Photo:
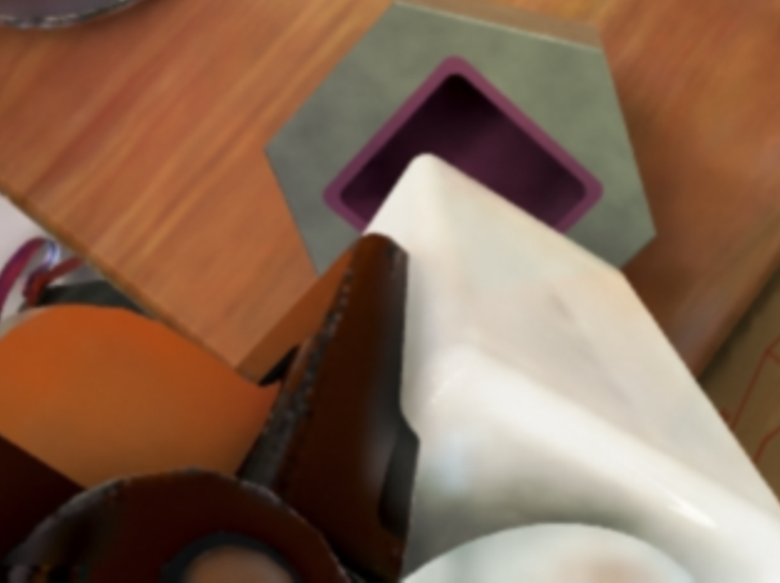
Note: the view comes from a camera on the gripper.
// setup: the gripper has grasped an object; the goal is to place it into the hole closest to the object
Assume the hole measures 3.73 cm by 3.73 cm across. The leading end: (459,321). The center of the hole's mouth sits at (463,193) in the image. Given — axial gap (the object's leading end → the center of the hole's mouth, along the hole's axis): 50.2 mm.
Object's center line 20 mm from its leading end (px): (470,386)
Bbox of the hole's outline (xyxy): [334, 68, 591, 308]
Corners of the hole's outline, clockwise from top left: (454,68), (591,190), (470,308), (334,197)
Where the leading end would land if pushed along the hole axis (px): (493,186)
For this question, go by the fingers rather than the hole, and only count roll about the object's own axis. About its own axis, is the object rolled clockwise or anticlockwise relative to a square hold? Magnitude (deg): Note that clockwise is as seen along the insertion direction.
Anticlockwise, 9.7°
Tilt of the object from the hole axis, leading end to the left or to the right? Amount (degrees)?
Left, 7.8°
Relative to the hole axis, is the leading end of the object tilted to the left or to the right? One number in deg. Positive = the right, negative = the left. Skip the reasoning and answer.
-7.8
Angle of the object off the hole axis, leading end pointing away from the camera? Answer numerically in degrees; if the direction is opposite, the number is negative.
+14.3
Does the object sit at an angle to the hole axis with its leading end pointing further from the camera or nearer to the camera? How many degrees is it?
Further, 14.3°
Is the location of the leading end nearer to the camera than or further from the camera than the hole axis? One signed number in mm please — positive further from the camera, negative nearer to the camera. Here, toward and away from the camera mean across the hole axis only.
-3.4
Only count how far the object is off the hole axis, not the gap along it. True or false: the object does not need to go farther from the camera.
False
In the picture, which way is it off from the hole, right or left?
right
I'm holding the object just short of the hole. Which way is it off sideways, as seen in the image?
Right.
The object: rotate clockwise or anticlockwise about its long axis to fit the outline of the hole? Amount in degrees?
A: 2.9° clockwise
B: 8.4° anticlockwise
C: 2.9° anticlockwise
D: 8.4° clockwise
D
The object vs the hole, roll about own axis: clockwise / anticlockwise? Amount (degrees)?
Anticlockwise, 8.4°
